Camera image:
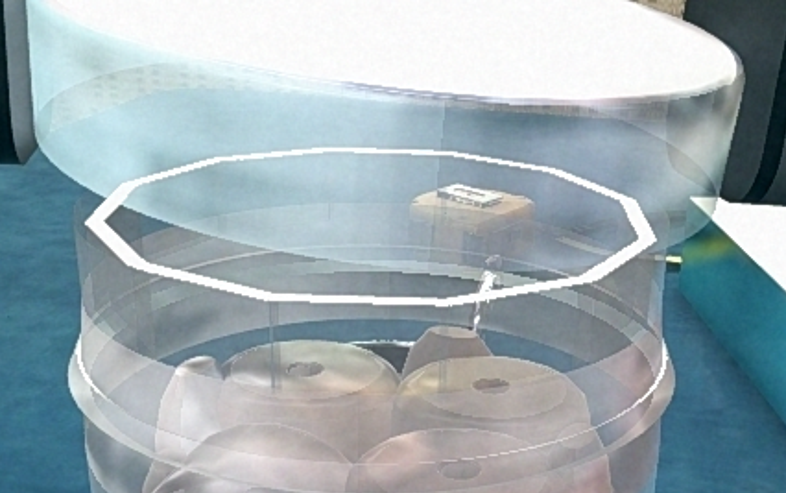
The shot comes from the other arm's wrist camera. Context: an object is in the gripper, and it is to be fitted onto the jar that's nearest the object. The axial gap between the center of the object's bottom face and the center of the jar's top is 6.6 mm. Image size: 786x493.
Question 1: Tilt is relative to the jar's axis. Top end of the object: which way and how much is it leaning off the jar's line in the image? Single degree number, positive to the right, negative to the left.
6°
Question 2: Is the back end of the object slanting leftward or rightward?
It slants rightward.
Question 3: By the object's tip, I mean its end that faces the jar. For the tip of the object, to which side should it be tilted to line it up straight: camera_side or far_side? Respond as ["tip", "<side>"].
["tip", "camera_side"]
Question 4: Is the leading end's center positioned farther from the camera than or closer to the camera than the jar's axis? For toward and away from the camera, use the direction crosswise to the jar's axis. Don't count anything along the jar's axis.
Closer
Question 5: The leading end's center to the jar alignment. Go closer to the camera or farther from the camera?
Farther
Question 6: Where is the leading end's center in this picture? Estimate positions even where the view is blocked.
(386, 140)
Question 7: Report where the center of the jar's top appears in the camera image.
(383, 206)
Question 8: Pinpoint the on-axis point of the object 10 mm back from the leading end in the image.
(397, 16)
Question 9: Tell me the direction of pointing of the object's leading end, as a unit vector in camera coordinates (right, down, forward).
[-0.12, 0.86, 0.50]
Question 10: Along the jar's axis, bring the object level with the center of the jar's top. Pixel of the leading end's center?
(386, 217)
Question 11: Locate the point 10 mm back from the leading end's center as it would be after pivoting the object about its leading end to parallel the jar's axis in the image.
(385, 14)
